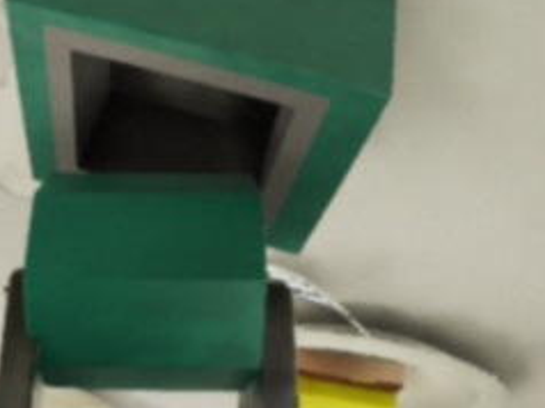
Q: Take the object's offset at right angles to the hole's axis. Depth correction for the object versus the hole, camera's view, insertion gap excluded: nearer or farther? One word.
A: nearer
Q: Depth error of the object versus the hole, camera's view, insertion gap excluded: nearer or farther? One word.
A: farther
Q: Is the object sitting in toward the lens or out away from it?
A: out
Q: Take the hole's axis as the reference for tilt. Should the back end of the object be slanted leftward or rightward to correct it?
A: It should be slanted leftward.
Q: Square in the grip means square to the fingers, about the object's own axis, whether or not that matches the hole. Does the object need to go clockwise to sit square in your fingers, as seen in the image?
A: Yes
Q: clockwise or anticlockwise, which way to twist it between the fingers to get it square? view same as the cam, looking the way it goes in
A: clockwise
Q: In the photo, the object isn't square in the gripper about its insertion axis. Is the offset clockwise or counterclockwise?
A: Counterclockwise
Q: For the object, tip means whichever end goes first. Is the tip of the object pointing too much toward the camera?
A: No
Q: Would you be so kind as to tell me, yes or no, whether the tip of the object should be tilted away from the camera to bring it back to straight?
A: No
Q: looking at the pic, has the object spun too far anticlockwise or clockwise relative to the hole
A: anticlockwise
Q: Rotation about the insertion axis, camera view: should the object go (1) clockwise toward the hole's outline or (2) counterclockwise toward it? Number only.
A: 1
